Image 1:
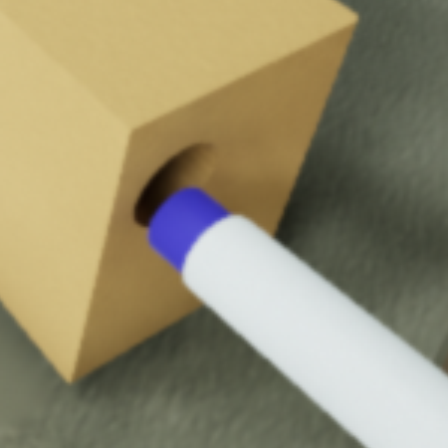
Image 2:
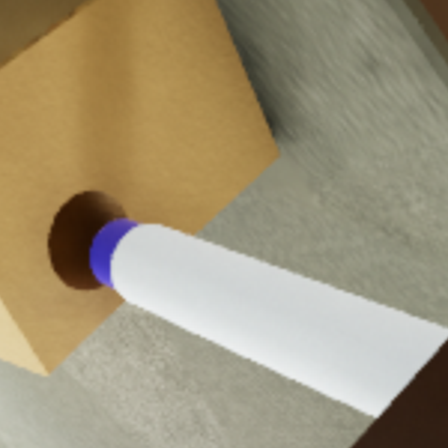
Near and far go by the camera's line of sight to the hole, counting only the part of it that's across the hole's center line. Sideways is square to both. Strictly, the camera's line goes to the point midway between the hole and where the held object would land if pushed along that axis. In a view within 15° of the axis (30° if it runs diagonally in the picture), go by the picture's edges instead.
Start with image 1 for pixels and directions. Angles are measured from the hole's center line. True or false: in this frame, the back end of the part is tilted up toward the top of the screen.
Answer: True
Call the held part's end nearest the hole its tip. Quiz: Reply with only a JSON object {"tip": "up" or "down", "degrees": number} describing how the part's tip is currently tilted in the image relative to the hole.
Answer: {"tip": "down", "degrees": 3.4}
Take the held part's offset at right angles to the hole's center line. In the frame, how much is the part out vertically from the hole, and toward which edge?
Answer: 3.5 mm, toward the bottom edge
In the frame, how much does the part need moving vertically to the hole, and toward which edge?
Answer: 3.5 mm, toward the top edge
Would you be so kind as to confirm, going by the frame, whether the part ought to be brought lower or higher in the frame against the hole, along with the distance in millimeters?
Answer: Higher, 3.5 mm
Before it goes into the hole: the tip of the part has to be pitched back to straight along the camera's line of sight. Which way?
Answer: Toward the lens
